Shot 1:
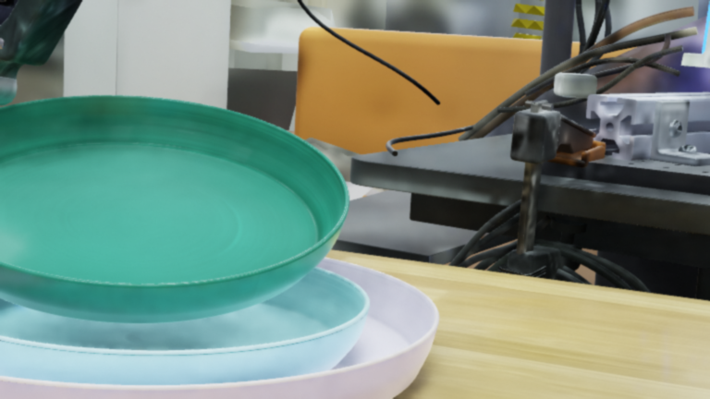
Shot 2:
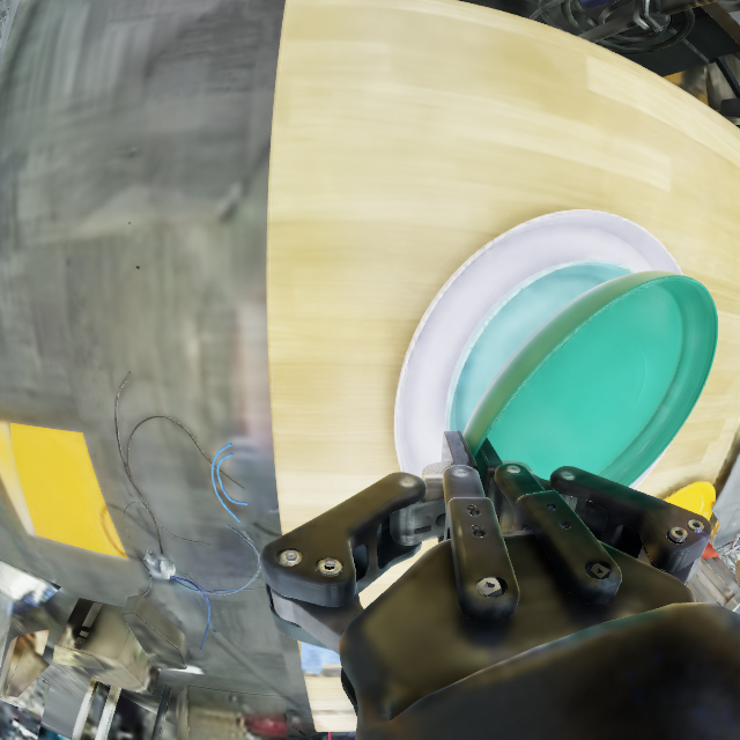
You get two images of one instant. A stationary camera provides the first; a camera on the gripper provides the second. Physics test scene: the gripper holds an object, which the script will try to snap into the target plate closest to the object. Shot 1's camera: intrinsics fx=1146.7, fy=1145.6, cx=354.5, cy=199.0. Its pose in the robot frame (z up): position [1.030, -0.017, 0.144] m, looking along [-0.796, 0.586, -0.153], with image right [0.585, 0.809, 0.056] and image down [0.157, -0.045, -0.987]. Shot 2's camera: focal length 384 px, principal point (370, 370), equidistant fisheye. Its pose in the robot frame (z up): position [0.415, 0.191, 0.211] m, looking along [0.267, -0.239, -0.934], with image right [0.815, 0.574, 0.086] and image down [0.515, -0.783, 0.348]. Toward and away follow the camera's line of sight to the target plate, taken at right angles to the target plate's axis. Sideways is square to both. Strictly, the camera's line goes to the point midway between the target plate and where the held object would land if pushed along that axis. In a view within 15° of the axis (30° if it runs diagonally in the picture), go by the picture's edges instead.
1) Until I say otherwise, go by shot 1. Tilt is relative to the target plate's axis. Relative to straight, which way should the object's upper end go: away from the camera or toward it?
Its upper end should go away from the camera.
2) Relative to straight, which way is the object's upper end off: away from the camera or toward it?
Its upper end is off toward the camera.
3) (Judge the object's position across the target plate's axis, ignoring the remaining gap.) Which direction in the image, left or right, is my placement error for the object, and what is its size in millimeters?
Left, 9 mm
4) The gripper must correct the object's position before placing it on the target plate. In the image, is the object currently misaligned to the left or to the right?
To the left
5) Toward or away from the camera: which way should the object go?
Toward the camera
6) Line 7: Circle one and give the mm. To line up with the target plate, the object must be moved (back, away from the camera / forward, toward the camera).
Forward, toward the camera, 16 mm
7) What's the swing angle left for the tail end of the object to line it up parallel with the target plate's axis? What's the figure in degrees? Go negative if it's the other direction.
1
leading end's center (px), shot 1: (133, 223)
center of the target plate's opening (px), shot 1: (153, 289)
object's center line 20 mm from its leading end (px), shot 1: (135, 182)
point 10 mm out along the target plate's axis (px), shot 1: (154, 266)
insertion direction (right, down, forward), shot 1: [-0.06, 0.99, 0.15]
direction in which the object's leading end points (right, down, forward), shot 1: [-0.12, 0.89, 0.43]
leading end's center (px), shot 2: (586, 412)
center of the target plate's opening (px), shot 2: (582, 406)
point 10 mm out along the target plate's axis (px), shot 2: (590, 413)
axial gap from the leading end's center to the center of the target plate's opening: 25 mm
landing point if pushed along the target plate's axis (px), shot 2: (564, 394)
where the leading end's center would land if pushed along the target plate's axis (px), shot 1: (131, 280)
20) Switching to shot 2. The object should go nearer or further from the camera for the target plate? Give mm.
Further, 19 mm.
